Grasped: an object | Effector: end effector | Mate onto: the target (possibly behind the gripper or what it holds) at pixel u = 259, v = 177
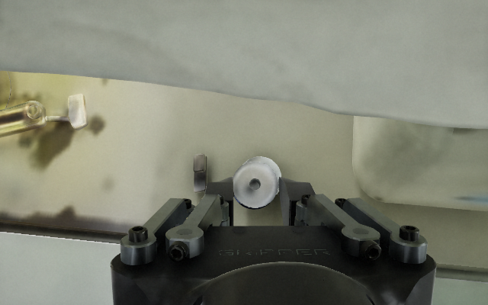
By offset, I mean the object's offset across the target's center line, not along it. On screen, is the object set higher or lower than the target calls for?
lower

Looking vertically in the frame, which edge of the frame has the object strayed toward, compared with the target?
The bottom edge

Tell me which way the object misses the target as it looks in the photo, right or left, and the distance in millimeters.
Left, 2.9 millimeters

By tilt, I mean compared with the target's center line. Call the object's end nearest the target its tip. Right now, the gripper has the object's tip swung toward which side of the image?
Left

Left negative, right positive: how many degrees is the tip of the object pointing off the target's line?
-6°

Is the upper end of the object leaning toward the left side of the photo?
No
